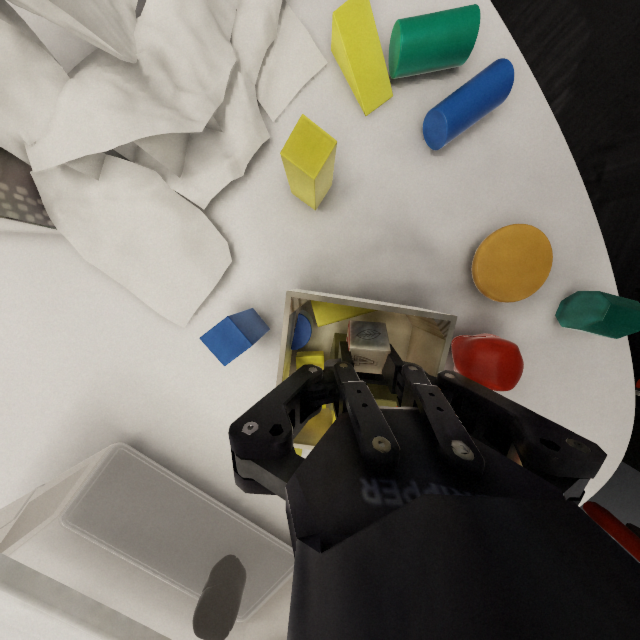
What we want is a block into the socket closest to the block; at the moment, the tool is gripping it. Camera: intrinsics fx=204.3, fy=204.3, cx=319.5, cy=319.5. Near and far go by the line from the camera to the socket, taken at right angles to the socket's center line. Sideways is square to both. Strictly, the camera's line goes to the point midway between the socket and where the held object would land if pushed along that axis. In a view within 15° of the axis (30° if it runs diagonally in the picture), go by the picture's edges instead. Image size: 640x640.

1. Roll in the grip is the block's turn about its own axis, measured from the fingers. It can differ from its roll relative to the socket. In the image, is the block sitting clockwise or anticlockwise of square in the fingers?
clockwise
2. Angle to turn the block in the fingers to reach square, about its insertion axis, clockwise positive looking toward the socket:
-3°
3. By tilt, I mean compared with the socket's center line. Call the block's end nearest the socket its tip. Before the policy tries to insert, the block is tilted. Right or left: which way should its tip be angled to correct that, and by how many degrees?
Left, 5 degrees
